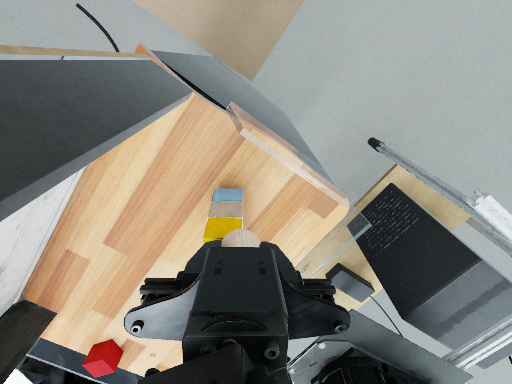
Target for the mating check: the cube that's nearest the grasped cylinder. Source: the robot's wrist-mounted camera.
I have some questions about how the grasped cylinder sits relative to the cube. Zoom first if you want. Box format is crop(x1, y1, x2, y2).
crop(160, 190, 300, 330)
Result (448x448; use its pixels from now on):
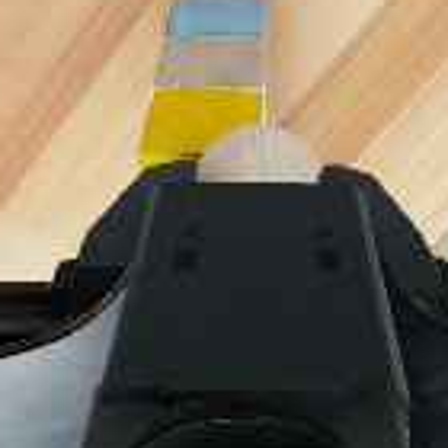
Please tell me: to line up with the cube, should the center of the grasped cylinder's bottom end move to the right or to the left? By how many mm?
13 mm left
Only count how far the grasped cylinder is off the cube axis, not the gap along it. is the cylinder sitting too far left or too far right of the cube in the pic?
too far right
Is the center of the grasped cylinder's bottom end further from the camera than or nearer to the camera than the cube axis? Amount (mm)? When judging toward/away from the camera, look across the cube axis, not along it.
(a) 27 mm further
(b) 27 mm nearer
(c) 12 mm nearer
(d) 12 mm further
c
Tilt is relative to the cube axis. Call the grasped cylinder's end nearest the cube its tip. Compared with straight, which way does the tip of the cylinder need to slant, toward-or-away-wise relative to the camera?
Toward the camera
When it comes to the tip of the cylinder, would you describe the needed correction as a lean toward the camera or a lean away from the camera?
Toward
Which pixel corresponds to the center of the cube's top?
(198, 203)
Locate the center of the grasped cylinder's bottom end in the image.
(258, 183)
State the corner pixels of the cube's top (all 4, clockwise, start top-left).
(136, 152), (260, 155), (256, 250), (140, 248)
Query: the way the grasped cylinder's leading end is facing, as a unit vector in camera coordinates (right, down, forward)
[-0.05, -0.25, 0.97]
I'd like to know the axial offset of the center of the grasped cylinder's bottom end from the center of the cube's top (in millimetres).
6
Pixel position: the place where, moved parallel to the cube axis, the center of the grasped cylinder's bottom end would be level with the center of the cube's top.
(259, 166)
